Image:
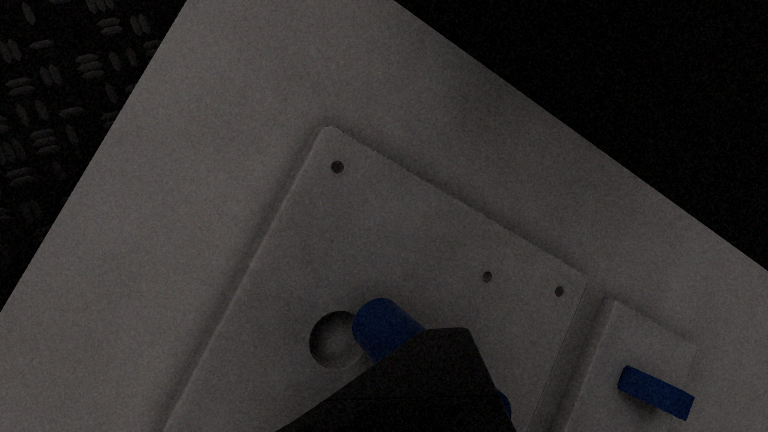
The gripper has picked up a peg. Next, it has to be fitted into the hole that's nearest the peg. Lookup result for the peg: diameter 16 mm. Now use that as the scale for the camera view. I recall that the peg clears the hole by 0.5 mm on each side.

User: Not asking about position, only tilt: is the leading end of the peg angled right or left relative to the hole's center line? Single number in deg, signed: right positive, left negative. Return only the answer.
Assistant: -7

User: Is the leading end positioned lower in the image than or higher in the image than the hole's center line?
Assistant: Higher

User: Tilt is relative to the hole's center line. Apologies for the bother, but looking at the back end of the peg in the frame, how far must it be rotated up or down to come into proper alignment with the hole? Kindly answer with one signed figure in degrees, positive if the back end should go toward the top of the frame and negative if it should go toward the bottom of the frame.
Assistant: +11°

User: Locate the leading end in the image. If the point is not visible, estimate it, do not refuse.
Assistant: (376, 322)

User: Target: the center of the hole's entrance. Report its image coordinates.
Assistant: (338, 340)

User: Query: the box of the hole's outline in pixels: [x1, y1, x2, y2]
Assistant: [309, 311, 366, 369]

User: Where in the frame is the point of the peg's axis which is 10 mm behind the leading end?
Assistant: (391, 338)

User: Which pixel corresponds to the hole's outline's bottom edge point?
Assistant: (338, 369)

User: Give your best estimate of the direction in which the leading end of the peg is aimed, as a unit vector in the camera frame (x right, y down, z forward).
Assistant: [-0.43, -0.20, 0.88]

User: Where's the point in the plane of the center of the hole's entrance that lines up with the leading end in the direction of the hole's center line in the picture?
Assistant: (373, 319)

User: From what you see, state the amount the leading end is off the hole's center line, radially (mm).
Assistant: 12
